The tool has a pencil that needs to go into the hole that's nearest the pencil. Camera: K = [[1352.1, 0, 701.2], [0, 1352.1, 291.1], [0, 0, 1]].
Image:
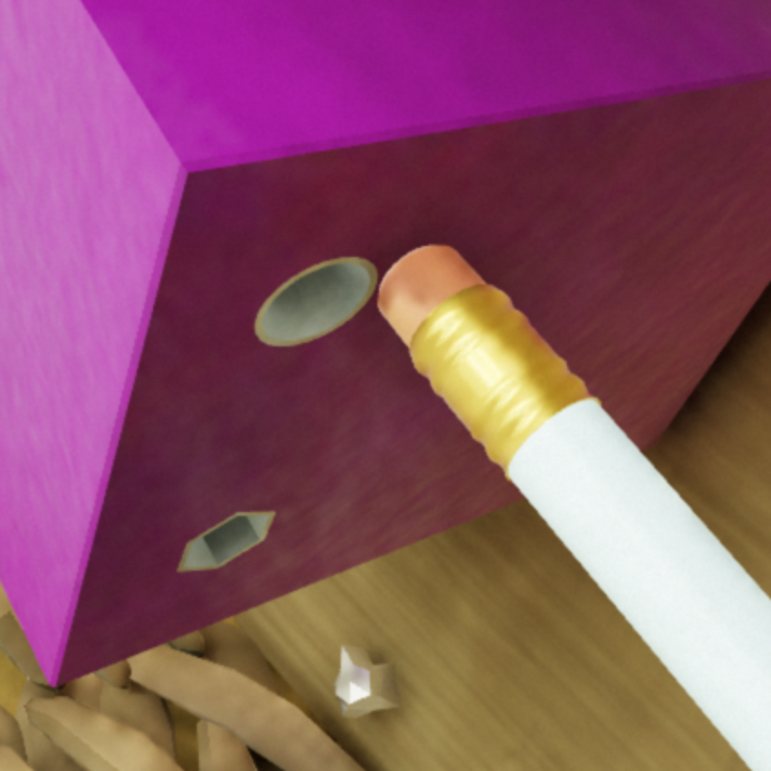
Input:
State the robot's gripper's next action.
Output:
Swing the pencil's rear end 6° to the left, pivoting on its leading end. Shift the pencil 6.7 mm to the left and 7.5 mm away from the viewer. Then push it straight in.
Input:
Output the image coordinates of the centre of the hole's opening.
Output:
(317, 302)
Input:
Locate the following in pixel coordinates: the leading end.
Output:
(411, 273)
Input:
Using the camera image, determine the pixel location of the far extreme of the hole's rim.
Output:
(334, 325)
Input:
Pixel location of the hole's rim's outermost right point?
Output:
(368, 271)
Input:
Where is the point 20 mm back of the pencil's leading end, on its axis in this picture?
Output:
(592, 485)
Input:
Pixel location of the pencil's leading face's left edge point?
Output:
(372, 302)
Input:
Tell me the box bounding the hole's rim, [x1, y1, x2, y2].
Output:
[263, 263, 370, 340]
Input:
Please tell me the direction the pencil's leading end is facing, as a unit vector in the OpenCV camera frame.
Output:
[-0.65, -0.68, 0.33]
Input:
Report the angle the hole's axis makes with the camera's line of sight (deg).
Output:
60
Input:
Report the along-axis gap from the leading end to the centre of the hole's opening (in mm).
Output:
6.2
